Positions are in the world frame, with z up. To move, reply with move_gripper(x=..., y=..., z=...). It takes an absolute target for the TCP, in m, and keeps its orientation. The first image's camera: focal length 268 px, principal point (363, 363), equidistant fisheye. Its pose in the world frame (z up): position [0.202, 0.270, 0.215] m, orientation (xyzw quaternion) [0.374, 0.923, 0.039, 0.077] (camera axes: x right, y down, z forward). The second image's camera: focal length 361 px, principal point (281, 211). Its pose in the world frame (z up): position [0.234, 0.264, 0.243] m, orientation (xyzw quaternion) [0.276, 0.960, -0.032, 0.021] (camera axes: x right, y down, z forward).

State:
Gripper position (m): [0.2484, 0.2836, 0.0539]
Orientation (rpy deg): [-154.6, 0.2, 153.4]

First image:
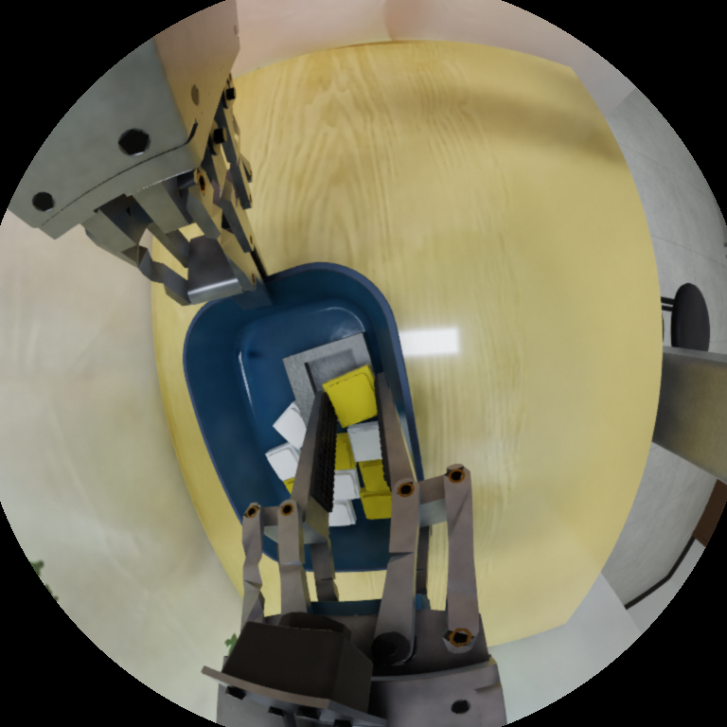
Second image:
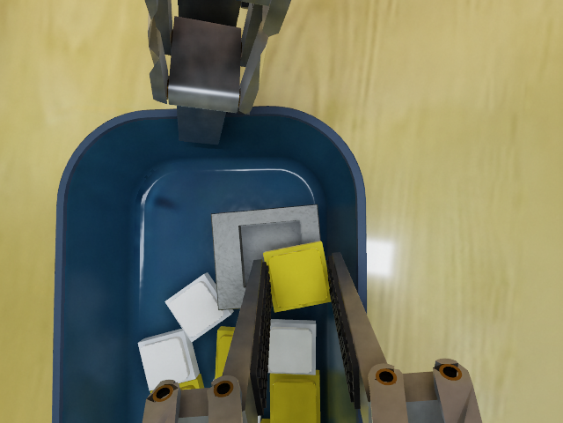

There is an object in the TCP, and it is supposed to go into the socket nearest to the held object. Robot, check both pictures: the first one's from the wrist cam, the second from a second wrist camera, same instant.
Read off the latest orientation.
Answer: [-154.6, 0.2, 153.4]

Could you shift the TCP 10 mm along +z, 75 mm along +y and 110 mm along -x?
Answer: move_gripper(x=0.1384, y=0.3586, z=0.0639)
